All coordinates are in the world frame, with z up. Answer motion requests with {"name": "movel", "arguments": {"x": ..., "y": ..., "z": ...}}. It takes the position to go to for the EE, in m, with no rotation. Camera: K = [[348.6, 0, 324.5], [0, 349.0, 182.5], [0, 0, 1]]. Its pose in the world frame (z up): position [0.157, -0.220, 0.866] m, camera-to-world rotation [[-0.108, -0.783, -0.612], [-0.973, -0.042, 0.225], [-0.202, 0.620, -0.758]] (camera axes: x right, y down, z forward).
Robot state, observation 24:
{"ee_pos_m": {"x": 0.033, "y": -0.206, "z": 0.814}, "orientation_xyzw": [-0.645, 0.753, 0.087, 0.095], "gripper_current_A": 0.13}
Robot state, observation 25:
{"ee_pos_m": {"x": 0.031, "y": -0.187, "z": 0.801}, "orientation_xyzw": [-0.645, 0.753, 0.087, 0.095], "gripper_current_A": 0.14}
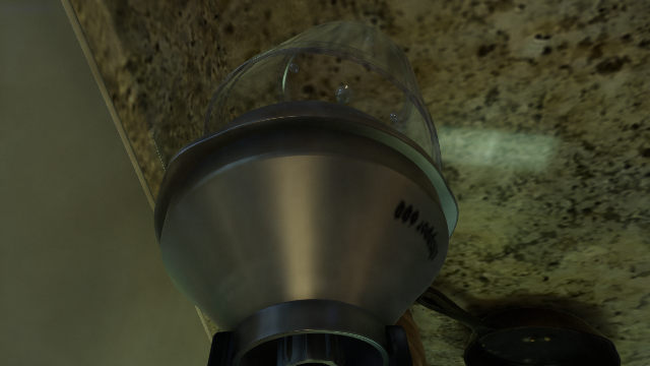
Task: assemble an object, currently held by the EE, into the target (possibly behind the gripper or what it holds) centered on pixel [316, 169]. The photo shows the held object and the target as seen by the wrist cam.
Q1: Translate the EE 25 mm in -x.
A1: {"name": "movel", "arguments": {"x": 0.006, "y": -0.187, "z": 0.801}}

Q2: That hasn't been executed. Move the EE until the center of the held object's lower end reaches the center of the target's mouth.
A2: {"name": "movel", "arguments": {"x": 0.039, "y": -0.189, "z": 0.781}}

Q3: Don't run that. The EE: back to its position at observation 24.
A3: {"name": "movel", "arguments": {"x": 0.033, "y": -0.206, "z": 0.814}}
